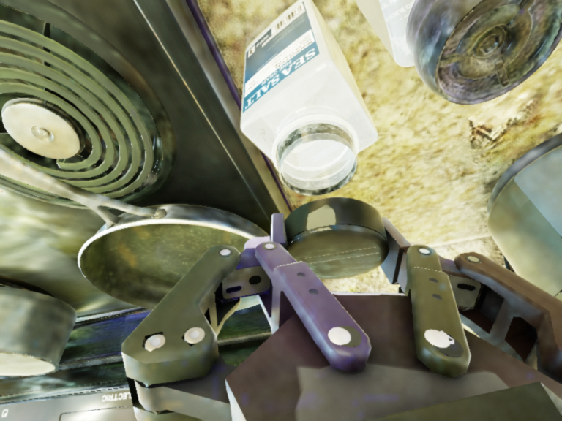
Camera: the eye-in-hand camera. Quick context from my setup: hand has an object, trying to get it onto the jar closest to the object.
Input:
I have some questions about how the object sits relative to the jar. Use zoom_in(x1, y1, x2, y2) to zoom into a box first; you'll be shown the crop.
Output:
zoom_in(240, 40, 460, 260)
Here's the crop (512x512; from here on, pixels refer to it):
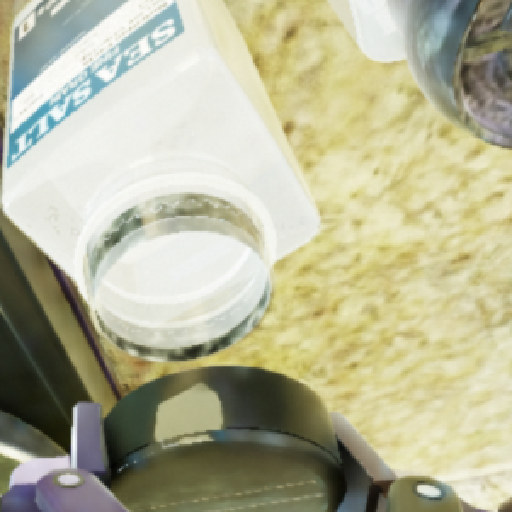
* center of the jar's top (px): [182, 303]
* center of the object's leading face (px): [212, 436]
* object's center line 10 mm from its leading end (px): [216, 472]
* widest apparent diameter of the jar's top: 189 px
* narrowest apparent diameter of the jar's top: 135 px
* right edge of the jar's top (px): [277, 282]
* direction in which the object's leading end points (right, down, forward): [0.02, -0.80, 0.61]
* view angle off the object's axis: 57°
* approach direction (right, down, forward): [-0.05, -0.78, 0.63]
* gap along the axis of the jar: 35.5 mm
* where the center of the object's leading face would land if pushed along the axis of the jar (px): [192, 331]
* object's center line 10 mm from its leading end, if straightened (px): [219, 471]
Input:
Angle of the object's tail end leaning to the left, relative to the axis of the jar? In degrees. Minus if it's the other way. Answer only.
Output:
4
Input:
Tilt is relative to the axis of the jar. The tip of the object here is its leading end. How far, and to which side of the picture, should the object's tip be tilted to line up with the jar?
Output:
4° to the left
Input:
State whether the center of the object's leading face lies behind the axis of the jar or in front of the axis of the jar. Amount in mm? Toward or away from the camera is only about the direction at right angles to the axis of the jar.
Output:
behind, 11.4 mm
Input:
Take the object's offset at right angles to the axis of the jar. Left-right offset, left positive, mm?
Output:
-1.1 mm
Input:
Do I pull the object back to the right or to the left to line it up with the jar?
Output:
left
